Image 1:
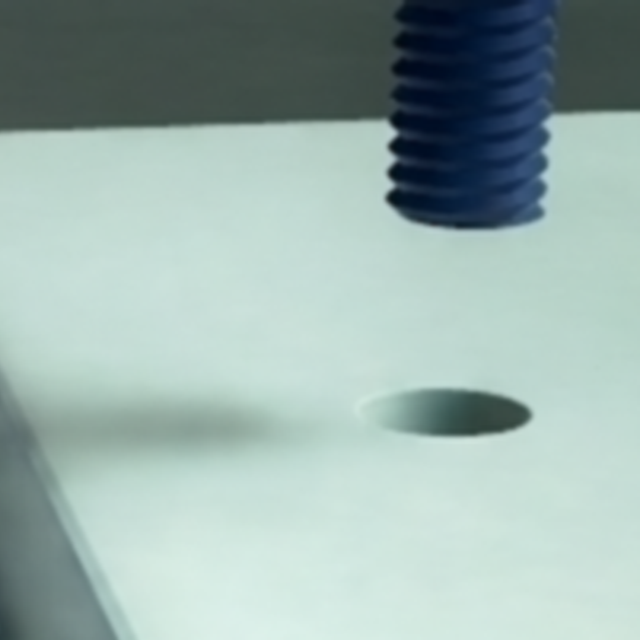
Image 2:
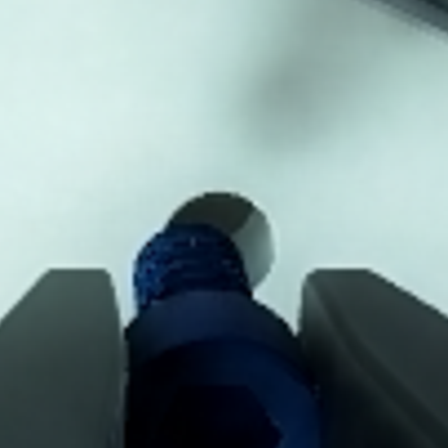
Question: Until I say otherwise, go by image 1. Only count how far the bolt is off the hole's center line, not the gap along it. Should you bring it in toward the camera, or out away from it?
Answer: Out away from it

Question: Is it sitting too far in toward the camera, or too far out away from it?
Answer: Too far in toward the camera

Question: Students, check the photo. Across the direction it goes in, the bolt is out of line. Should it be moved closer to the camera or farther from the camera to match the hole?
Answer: Farther
